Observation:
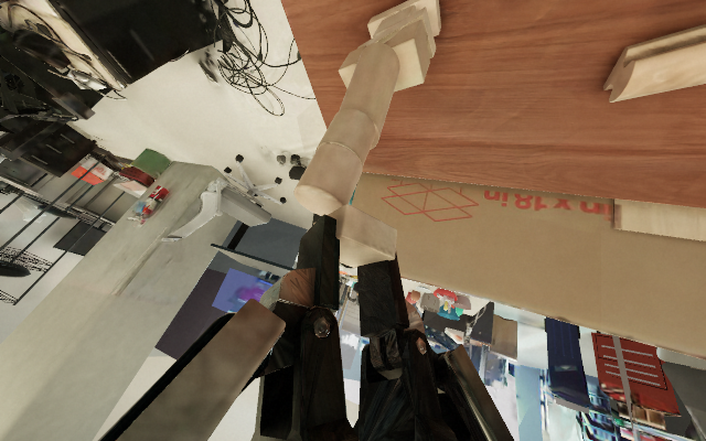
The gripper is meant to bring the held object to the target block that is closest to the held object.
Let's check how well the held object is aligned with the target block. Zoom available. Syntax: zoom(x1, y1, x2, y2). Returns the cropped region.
zoom(220, 90, 470, 340)
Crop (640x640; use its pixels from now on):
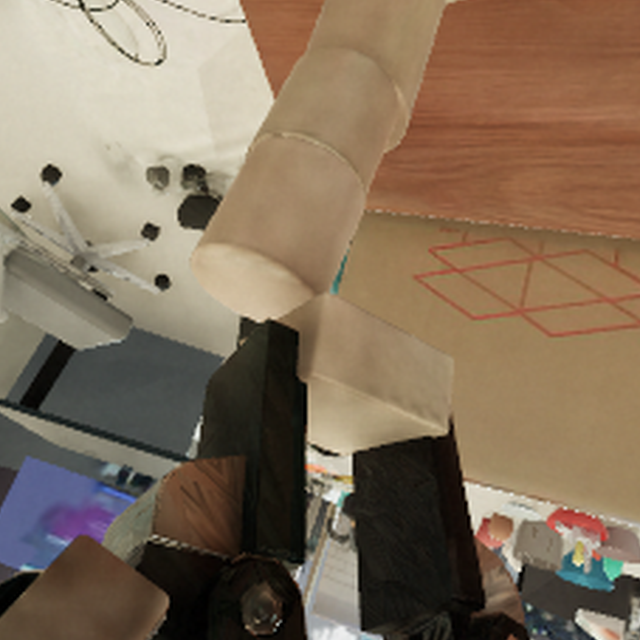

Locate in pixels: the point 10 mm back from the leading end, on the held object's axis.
[334, 397]

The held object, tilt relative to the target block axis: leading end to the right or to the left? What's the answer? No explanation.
Left

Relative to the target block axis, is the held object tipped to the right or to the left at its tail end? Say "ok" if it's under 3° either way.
Right

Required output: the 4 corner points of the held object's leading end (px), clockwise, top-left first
[239, 339], [326, 286], [456, 356], [355, 391]

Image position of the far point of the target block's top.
[247, 319]

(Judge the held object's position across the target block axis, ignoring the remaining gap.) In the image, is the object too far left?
No

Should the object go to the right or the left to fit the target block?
It should go to the left.

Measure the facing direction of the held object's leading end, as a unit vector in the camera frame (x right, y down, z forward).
[0.16, -0.87, 0.46]

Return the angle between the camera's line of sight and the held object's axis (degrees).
64

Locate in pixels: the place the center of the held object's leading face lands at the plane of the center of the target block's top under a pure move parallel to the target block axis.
[356, 313]

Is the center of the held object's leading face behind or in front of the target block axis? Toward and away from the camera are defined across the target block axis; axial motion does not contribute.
In front

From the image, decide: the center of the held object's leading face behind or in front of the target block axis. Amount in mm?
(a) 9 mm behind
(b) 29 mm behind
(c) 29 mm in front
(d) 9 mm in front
d

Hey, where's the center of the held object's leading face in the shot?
[343, 347]

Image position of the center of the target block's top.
[253, 291]
